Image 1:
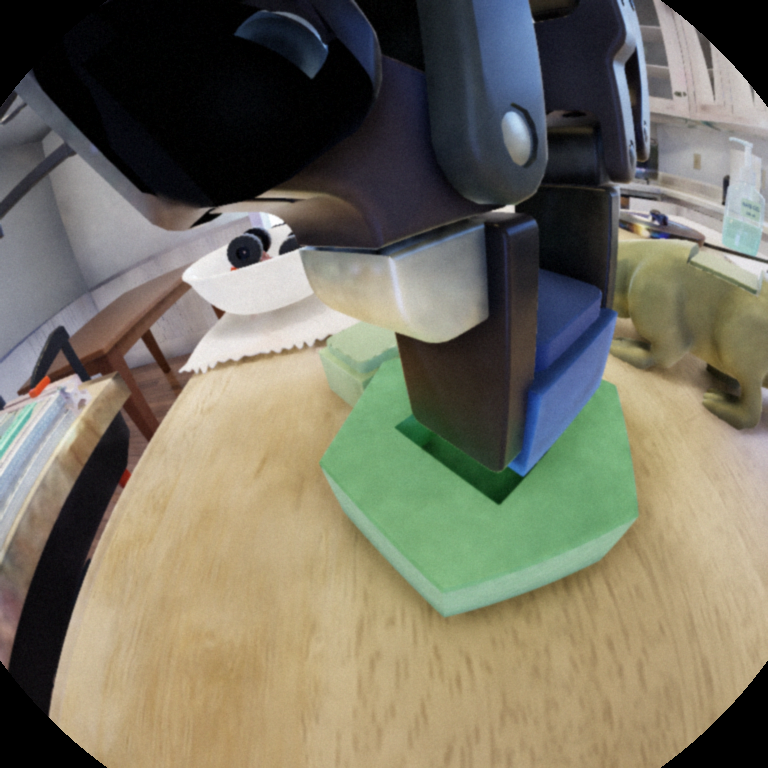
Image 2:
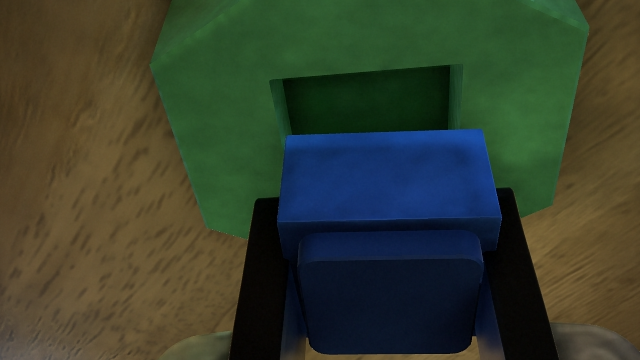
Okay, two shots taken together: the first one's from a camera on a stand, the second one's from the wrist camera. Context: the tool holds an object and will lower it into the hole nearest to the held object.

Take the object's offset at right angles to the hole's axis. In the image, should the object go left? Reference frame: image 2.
Yes
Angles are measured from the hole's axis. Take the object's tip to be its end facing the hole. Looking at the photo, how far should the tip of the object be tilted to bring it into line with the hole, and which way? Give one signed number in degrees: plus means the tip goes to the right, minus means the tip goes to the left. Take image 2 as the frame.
-2°
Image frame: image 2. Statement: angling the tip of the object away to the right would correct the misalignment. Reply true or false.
false
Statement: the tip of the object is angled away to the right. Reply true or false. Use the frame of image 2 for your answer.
true
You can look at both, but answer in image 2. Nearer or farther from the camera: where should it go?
nearer
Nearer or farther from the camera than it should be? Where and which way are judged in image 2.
farther
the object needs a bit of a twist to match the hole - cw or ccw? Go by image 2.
ccw
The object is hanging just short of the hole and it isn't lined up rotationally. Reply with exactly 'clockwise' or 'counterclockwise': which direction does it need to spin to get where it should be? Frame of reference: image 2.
counterclockwise
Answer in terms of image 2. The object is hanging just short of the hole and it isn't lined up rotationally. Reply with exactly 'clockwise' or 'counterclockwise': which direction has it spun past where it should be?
clockwise
